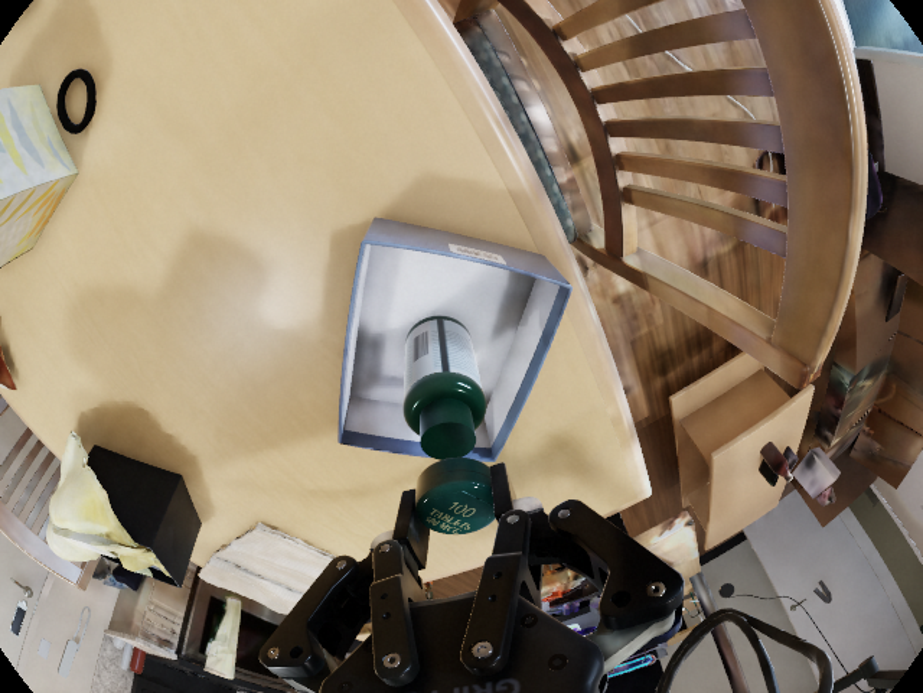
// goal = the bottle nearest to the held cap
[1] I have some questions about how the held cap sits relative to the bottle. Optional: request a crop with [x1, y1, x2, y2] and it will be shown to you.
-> [360, 390, 540, 570]
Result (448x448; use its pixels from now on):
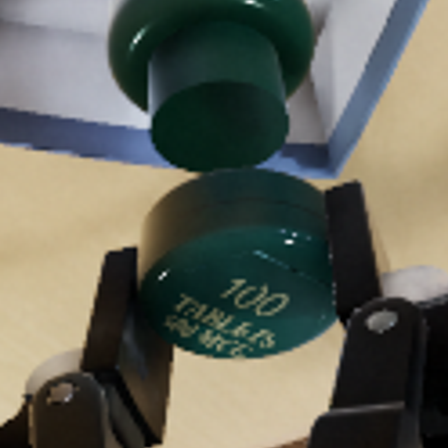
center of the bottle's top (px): (219, 130)
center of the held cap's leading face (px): (239, 236)
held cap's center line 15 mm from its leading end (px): (246, 293)
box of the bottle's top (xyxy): [149, 80, 289, 175]
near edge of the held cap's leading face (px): (232, 165)
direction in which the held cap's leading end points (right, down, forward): [-0.09, -0.46, 0.89]
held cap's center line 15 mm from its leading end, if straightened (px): (247, 298)
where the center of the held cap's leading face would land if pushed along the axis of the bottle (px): (227, 127)
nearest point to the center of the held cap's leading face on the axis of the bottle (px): (231, 239)
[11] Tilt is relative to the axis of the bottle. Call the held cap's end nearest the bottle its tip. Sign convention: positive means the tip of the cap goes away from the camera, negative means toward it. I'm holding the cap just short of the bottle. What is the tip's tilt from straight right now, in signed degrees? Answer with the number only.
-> 5
